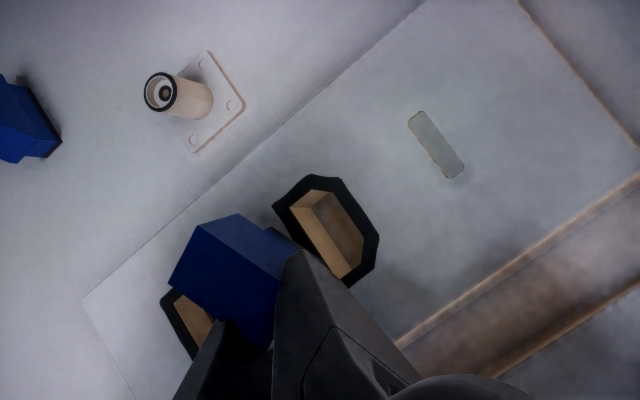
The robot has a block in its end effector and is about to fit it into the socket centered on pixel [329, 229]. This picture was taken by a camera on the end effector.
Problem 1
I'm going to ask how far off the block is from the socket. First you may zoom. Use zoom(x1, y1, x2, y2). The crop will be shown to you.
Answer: zoom(140, 160, 360, 380)
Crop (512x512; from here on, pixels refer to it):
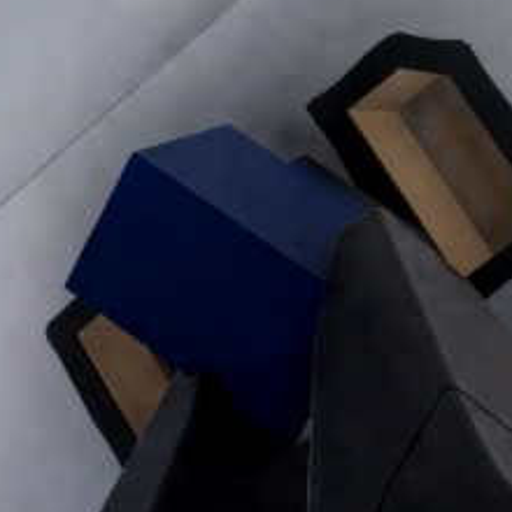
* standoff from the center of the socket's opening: 3.5 mm

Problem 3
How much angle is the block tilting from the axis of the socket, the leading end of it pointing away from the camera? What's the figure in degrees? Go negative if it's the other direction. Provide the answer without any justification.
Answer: 3.6

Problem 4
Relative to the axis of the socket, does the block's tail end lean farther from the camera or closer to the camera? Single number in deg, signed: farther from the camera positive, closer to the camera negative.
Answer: -3.6
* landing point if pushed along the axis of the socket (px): (362, 230)

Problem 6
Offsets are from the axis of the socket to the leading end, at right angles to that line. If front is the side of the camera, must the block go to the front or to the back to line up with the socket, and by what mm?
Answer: To the front, 8.2 mm.

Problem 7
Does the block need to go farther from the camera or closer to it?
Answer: Closer to the camera, by 8.2 mm.
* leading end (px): (345, 232)
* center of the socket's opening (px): (441, 162)
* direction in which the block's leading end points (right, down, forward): [0.32, -0.10, 0.94]
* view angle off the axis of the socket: 22.3 deg
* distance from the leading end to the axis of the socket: 9.7 mm
